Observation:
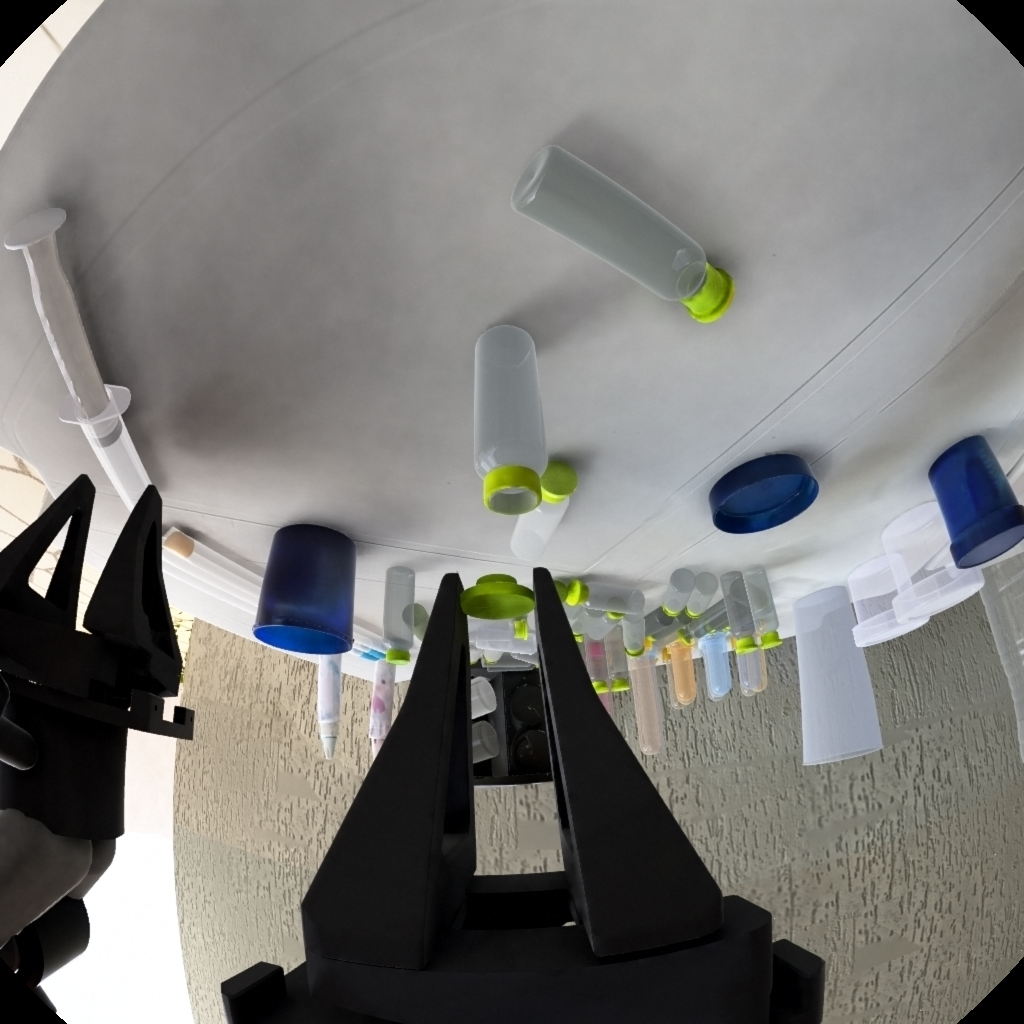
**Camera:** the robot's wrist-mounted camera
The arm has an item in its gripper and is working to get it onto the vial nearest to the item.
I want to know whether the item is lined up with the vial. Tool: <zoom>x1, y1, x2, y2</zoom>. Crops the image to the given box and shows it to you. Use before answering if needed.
<zoom>380, 410, 580, 610</zoom>
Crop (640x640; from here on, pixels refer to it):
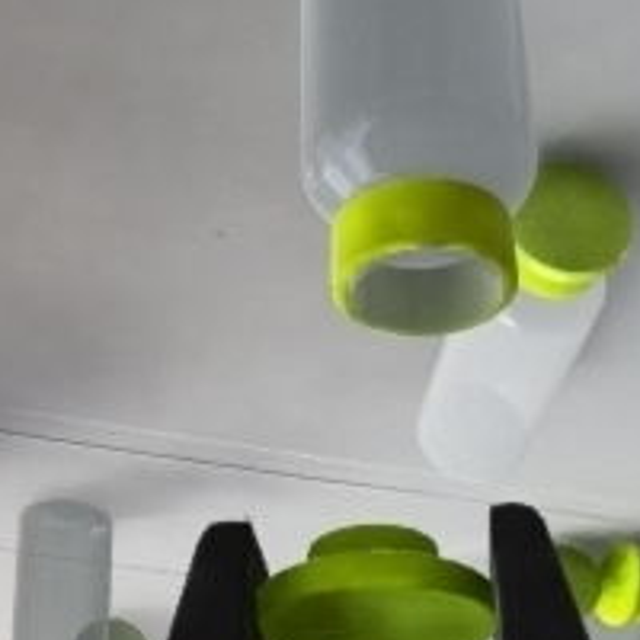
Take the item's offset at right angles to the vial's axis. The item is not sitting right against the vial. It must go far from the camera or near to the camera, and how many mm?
Near to the camera, by 5.0 mm.
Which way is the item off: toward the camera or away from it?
Away from the camera, 5.0 mm.
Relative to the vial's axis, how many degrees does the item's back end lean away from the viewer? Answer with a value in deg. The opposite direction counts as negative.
-1.7
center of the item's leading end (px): (373, 549)
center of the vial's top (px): (426, 292)
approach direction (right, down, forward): [-0.05, -0.86, 0.51]
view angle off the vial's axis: 58.4 degrees
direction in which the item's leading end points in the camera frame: [-0.05, -0.85, 0.53]
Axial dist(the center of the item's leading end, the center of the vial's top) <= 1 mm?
no
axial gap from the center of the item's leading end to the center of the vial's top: 18.6 mm
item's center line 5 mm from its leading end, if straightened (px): (375, 613)
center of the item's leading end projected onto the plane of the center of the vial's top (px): (364, 329)
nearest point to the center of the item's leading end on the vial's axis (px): (440, 519)
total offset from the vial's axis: 7.0 mm
